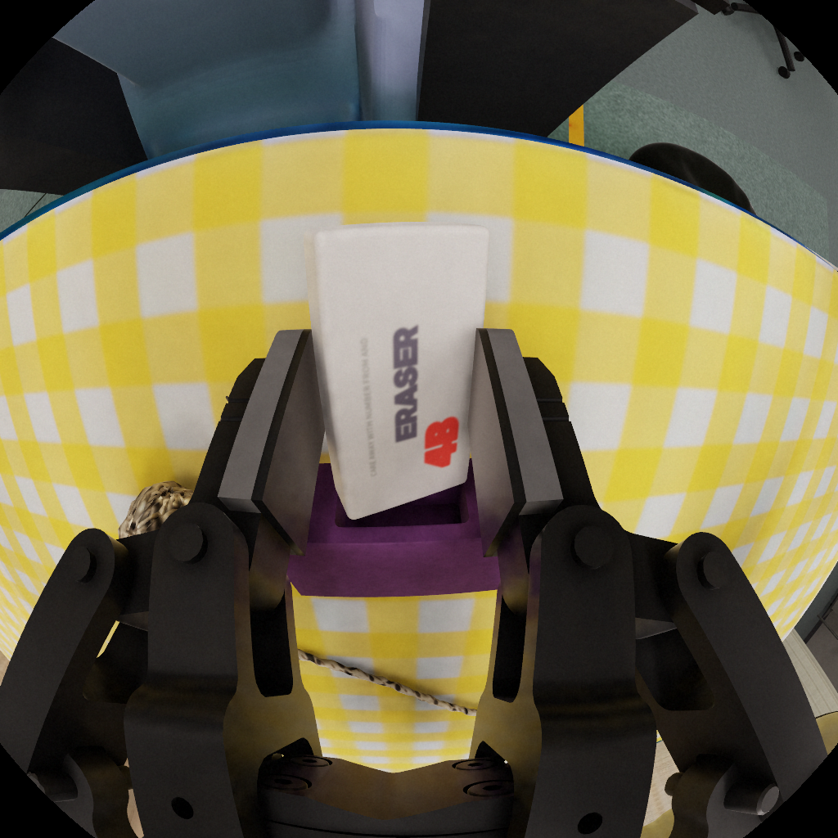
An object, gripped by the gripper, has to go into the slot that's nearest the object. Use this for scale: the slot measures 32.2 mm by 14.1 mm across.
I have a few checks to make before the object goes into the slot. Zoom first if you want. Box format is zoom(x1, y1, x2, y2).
zoom(120, 110, 590, 580)
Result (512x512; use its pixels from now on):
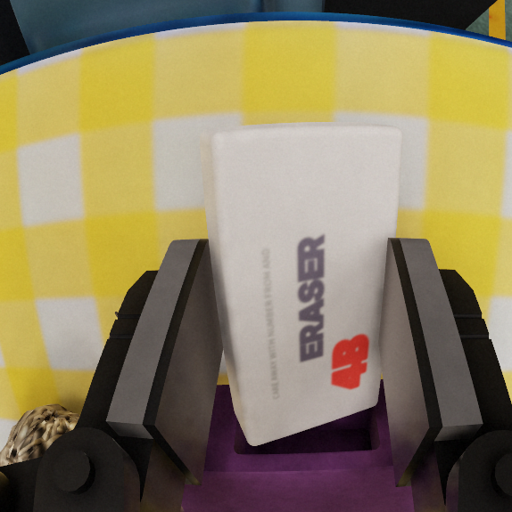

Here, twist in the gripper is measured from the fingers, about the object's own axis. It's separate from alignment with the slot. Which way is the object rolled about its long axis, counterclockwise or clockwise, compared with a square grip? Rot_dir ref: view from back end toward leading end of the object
counterclockwise

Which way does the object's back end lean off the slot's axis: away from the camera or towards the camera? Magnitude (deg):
away, 9°

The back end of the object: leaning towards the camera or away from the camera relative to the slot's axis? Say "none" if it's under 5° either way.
away

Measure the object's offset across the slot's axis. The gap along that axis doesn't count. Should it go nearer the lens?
Yes

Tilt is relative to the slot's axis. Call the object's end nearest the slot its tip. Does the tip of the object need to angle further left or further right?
Further right

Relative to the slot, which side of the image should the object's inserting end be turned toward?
Right

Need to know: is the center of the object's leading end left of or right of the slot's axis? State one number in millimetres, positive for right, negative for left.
0

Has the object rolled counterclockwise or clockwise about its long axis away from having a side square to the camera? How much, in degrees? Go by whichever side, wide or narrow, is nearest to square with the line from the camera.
counterclockwise, 23°

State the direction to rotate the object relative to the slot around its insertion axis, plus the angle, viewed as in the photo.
clockwise, 23°
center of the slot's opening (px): [306, 426]
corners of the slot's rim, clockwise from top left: [238, 404], [373, 399], [381, 449], [233, 454]
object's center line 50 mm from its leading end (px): [303, 179]
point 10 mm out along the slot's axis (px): [304, 399]
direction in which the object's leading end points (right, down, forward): [-0.01, 0.83, 0.55]
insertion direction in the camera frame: [0.00, 0.74, 0.68]
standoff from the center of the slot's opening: 3 mm
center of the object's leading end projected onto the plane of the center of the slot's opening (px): [307, 418]
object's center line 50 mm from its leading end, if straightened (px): [295, 194]
